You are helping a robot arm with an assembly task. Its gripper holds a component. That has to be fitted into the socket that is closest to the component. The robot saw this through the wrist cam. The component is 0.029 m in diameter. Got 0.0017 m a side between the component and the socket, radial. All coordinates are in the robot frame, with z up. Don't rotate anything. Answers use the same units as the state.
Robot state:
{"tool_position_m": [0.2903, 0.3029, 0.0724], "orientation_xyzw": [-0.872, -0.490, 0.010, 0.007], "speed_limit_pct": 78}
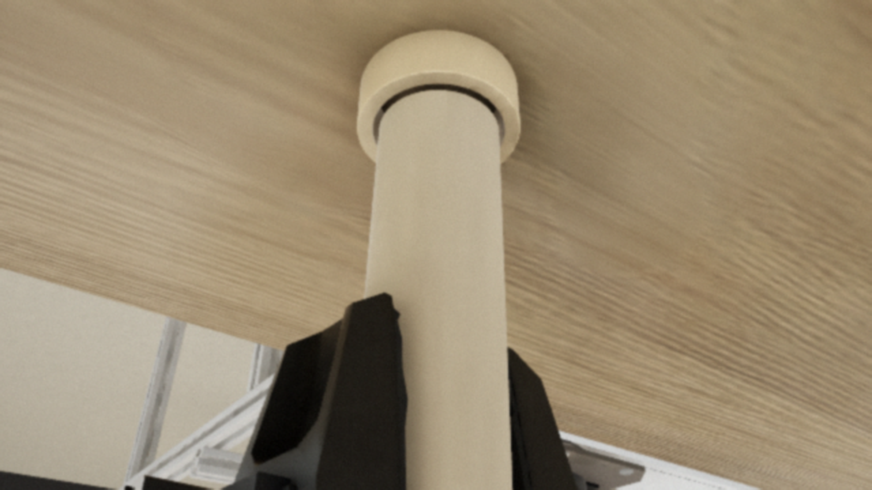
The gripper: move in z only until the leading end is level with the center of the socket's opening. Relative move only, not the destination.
[0.0000, 0.0000, -0.0033]
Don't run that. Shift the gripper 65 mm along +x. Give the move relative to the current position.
[0.0650, 0.0000, 0.0000]
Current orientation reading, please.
[-0.872, -0.490, 0.010, 0.007]
